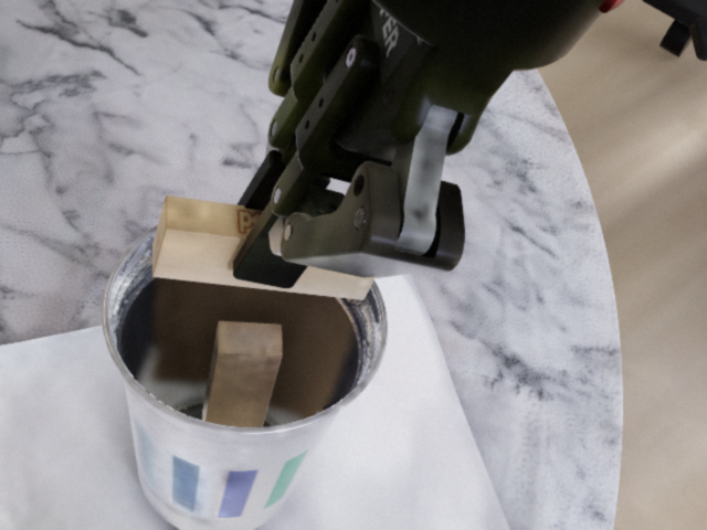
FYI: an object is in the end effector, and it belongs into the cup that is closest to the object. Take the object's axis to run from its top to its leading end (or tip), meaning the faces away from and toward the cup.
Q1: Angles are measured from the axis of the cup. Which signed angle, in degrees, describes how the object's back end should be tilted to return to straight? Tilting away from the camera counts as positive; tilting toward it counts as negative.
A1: -3°

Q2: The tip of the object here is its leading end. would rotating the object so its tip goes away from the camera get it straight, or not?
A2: yes

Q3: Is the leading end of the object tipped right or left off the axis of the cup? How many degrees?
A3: 6° left

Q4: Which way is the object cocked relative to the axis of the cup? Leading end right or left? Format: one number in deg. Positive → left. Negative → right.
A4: 6

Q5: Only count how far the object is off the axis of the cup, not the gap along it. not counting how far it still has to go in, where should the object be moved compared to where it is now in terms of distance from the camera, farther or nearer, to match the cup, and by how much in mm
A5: nearer, 9.5 mm

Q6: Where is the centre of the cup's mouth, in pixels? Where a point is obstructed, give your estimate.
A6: (248, 312)

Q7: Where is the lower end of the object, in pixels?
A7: (260, 272)

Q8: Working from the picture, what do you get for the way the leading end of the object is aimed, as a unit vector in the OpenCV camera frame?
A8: [-0.31, 0.62, 0.73]

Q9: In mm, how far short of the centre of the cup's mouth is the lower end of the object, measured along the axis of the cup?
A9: 10.9 mm

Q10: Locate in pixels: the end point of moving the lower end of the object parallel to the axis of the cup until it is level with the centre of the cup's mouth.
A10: (256, 291)

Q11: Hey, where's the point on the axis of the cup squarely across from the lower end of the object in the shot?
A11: (252, 293)
